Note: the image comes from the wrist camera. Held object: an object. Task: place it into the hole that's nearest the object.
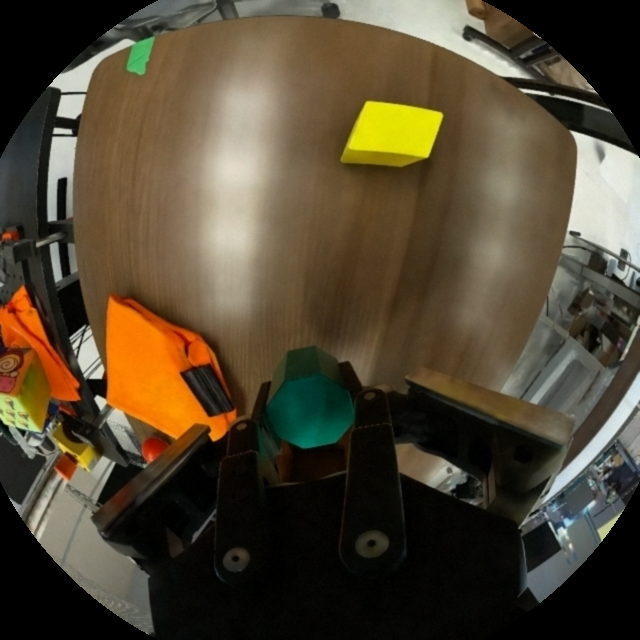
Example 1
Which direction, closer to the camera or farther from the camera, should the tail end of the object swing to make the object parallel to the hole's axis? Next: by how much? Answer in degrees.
closer, 14°
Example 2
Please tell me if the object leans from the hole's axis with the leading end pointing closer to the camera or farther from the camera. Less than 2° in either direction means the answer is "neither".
closer
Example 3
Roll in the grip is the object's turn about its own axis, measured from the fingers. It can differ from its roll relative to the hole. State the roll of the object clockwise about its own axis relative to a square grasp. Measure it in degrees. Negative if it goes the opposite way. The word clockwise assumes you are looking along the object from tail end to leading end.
-1
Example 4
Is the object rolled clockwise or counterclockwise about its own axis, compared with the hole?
counterclockwise
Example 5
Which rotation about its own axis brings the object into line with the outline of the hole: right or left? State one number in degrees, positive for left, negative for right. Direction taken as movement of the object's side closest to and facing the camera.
8
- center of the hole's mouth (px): (313, 462)
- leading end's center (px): (316, 422)
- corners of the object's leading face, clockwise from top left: (299, 407), (329, 401), (339, 442), (300, 449)
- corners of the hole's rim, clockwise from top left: (285, 438), (343, 433), (347, 489), (279, 493)
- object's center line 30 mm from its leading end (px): (304, 374)
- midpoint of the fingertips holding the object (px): (309, 386)
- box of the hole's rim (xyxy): [279, 433, 347, 493]
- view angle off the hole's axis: 32°
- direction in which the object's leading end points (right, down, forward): [0.19, 0.96, 0.22]
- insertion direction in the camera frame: [0.17, 0.88, 0.45]
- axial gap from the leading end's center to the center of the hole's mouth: 39.4 mm
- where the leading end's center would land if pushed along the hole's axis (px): (327, 458)
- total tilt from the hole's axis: 14°
